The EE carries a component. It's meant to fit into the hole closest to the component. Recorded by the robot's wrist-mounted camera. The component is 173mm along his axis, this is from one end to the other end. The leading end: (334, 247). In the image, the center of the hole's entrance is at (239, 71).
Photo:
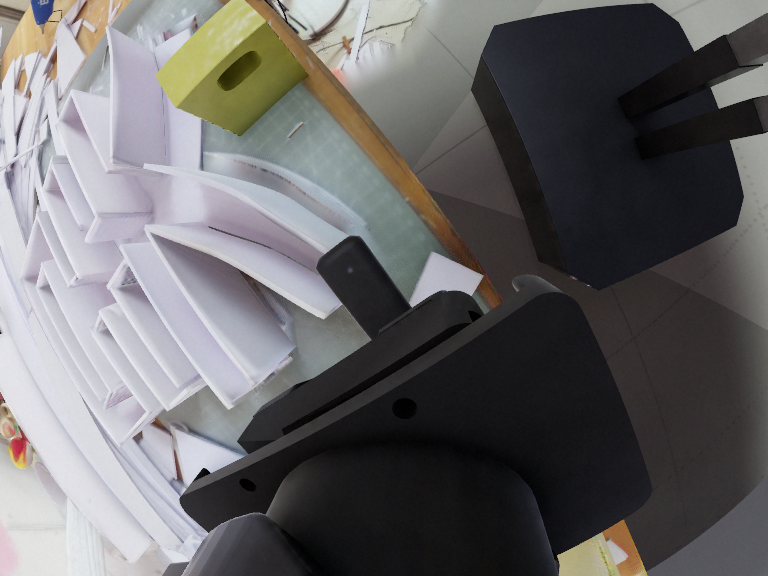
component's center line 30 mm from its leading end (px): (375, 302)
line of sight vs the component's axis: 87°
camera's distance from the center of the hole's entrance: 19.4 cm
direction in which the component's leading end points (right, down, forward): [-0.59, -0.79, -0.13]
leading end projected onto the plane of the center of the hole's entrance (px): (212, 89)
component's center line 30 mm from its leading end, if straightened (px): (376, 302)

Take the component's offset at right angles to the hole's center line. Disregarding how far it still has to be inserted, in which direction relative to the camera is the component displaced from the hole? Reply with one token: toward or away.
toward

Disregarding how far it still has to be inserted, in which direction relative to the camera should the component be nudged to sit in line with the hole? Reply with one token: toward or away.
away

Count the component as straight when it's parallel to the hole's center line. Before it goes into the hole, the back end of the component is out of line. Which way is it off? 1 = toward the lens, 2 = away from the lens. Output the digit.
2

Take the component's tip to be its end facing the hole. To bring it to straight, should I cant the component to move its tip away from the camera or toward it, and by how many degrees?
Tip away from the camera, 3°
